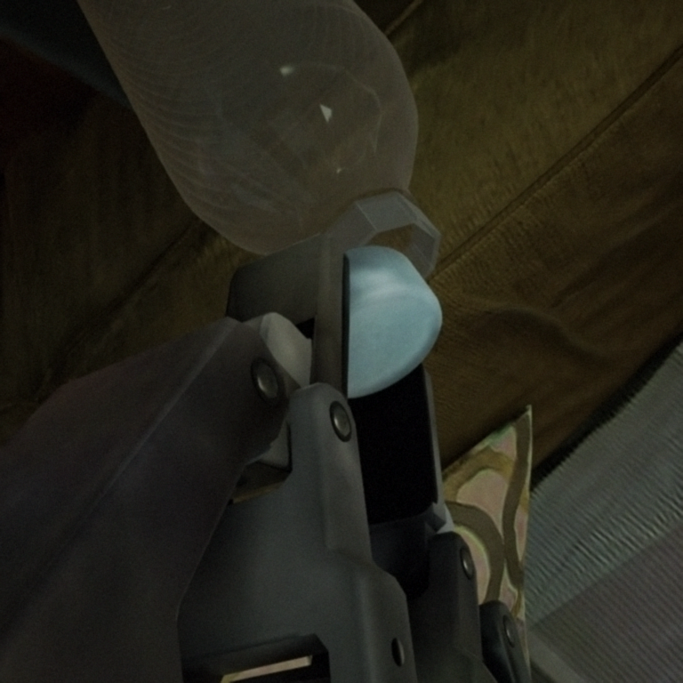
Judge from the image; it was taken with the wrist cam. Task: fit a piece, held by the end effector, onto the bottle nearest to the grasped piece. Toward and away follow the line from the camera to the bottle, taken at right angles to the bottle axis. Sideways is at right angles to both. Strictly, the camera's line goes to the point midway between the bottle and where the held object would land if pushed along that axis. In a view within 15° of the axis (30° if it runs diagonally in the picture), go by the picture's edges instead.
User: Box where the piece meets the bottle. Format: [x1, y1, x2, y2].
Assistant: [180, 90, 500, 410]
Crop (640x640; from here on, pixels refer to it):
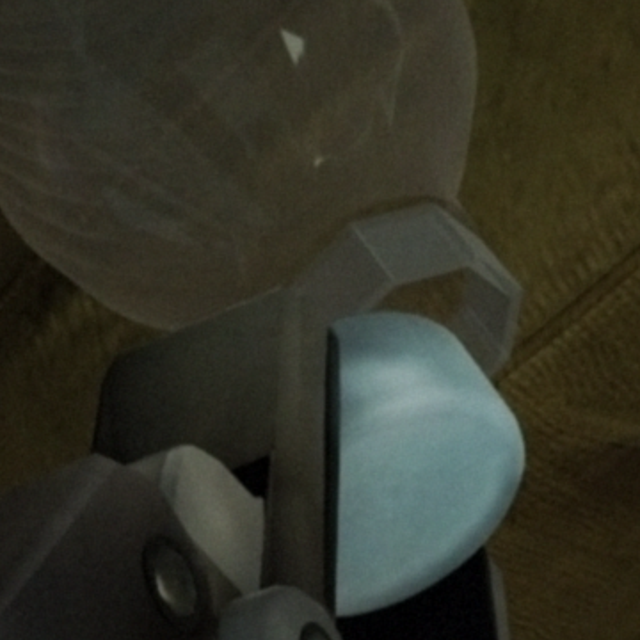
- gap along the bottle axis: 4.1 mm
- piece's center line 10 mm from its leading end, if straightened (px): (381, 497)
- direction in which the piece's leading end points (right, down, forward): [-0.41, -0.69, 0.60]
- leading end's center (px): (337, 429)
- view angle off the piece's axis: 51°
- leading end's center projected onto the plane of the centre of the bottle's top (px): (320, 402)

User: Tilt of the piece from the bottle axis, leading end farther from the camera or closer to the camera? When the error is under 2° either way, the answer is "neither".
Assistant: neither

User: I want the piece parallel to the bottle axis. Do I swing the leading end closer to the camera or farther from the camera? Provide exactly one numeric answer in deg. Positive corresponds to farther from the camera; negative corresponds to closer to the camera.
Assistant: -1
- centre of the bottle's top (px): (421, 353)
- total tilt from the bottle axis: 1°
